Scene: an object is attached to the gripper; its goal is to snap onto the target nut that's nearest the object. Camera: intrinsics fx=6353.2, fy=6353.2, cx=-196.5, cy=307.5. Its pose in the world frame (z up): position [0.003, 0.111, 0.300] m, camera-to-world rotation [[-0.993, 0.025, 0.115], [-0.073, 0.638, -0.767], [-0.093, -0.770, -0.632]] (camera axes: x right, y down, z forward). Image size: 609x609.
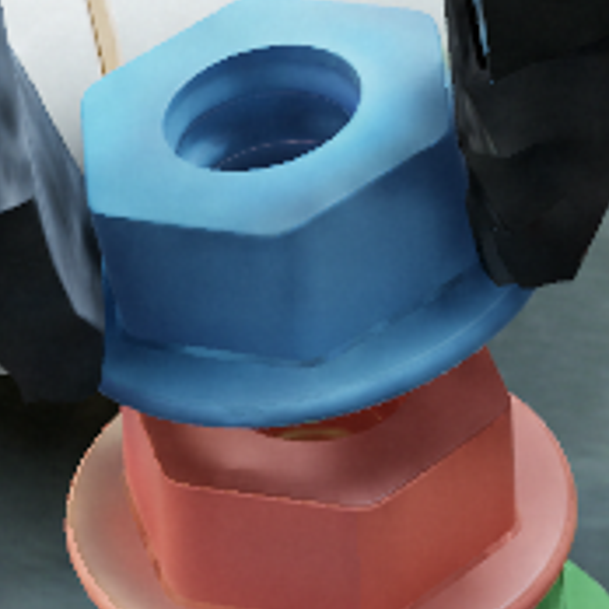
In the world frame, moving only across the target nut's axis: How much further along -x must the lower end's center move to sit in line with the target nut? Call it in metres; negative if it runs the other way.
0.0003

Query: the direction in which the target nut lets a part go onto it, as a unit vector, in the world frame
[0.00, 0.00, -1.00]

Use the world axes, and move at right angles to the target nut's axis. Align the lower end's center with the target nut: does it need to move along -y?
no

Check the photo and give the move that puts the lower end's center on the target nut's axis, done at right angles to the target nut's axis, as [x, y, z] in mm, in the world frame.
[-0.3, 1.6, 0.0]

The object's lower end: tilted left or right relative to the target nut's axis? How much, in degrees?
10° right

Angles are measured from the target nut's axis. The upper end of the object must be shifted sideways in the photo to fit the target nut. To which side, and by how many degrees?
Right, 10°

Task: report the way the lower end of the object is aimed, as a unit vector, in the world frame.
[-0.17, 0.02, -0.98]

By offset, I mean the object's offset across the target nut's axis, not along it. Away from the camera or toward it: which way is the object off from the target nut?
away

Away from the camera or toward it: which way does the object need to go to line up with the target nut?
toward

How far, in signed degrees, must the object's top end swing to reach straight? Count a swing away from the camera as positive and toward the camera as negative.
-2°

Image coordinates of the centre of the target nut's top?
(314, 376)

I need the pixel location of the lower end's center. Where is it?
(305, 265)

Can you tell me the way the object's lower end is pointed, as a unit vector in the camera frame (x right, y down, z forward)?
[0.26, 0.77, 0.59]

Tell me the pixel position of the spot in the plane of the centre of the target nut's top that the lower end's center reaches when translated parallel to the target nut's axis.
(310, 360)
